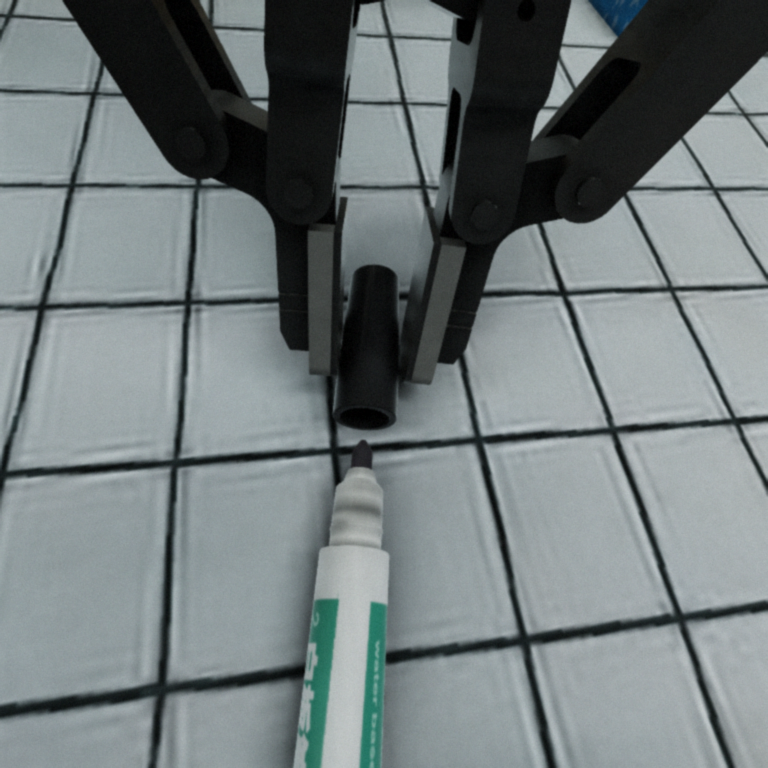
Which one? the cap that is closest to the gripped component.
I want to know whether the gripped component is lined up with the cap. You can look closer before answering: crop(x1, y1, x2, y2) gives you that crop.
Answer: crop(270, 400, 460, 590)
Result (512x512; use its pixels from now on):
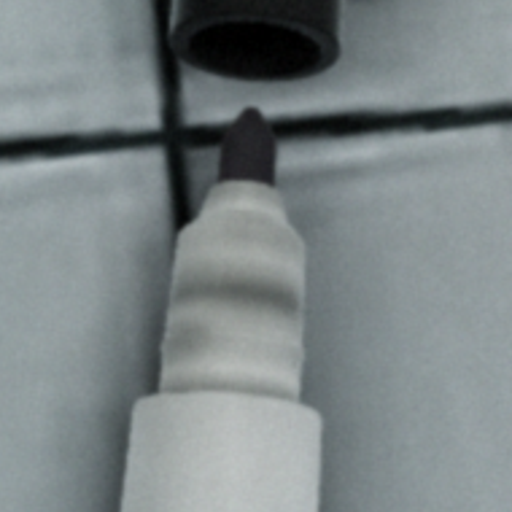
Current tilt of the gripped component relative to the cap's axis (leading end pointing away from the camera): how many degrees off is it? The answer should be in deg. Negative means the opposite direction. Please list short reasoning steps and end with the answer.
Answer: If it were straight, the gripped component would be seen about 69° from end-on
It's seen about 66° from end-on
Its rear end leans 69 - 66 = 3° nearer to the camera, so its leading end points further from the camera
So: 3
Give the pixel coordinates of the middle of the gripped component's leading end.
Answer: [251, 108]
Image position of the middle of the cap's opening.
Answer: [254, 50]
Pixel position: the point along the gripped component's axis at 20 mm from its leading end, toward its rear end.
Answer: [234, 335]
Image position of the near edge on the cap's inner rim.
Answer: [257, 22]
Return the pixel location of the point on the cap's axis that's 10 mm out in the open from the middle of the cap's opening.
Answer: [246, 155]
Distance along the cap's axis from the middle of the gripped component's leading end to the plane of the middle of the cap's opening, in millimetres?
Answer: 5.5 mm
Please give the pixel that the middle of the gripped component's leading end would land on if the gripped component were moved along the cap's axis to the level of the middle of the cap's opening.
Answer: [256, 51]
